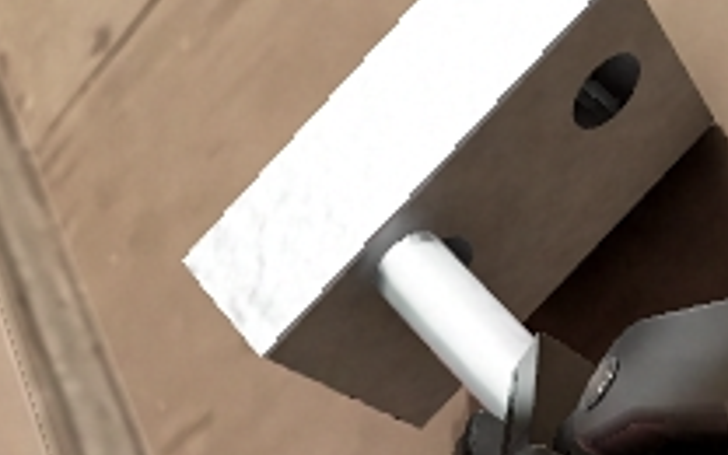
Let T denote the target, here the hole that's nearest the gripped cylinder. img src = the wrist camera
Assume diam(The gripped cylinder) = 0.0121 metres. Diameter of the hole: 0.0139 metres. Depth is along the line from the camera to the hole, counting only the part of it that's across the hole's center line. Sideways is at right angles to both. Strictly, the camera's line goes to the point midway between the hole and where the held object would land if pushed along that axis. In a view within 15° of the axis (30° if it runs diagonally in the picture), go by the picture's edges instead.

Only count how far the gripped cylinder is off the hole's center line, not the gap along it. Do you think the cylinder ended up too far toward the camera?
Yes
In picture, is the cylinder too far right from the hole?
No
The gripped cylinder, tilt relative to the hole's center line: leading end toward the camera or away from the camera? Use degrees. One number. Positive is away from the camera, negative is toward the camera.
-6
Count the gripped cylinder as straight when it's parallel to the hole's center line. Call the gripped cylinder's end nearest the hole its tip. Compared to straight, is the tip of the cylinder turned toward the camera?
Yes
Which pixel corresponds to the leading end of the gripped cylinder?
(404, 261)
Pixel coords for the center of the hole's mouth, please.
(438, 270)
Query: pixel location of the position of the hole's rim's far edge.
(454, 287)
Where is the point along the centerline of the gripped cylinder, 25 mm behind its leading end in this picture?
(508, 371)
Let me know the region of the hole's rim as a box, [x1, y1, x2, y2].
[403, 235, 473, 304]
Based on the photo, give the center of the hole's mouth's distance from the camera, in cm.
20.5 cm
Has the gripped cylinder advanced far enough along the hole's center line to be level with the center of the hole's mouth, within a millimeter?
yes
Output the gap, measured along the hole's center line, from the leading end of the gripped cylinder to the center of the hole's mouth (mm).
0.6 mm
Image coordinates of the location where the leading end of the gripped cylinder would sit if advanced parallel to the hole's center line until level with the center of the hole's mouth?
(402, 258)
